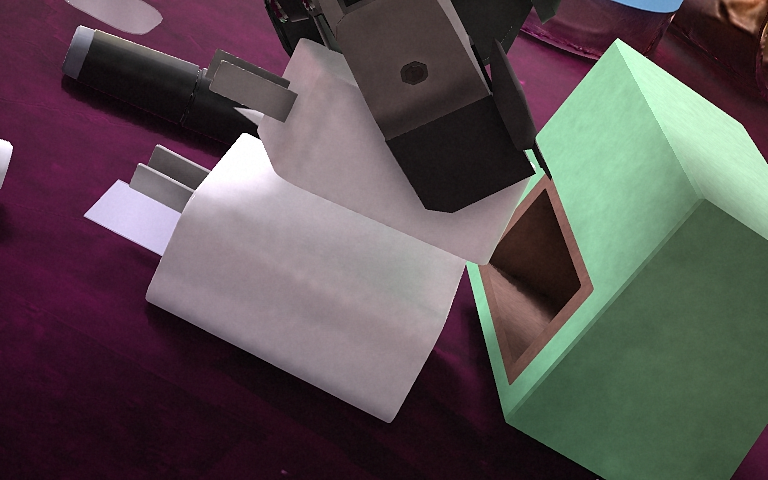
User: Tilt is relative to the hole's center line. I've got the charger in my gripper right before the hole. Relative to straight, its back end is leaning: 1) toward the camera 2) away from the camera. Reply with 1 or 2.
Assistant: 2
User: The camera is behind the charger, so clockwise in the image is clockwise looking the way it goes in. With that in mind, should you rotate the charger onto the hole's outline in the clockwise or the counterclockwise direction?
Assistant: Rotate it in the clockwise direction.
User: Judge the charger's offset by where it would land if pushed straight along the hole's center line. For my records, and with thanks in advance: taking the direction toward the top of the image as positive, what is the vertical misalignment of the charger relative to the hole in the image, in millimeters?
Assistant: +9.9 mm
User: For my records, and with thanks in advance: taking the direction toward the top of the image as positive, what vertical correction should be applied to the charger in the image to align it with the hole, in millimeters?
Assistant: -9.9 mm
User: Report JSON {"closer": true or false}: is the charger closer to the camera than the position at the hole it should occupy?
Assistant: {"closer": true}
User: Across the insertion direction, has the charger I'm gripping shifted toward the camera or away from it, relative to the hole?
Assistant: It has shifted toward the camera.
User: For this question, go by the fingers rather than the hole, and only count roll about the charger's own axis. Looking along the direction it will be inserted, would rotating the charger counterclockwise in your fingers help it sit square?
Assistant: No
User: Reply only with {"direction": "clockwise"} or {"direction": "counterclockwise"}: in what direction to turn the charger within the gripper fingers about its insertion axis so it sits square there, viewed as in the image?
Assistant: {"direction": "clockwise"}
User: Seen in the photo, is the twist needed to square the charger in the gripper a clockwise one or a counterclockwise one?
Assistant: It's a clockwise twist.
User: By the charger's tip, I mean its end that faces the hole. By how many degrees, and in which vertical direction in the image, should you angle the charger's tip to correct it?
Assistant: 8° down
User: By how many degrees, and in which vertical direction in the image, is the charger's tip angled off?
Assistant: 8° up
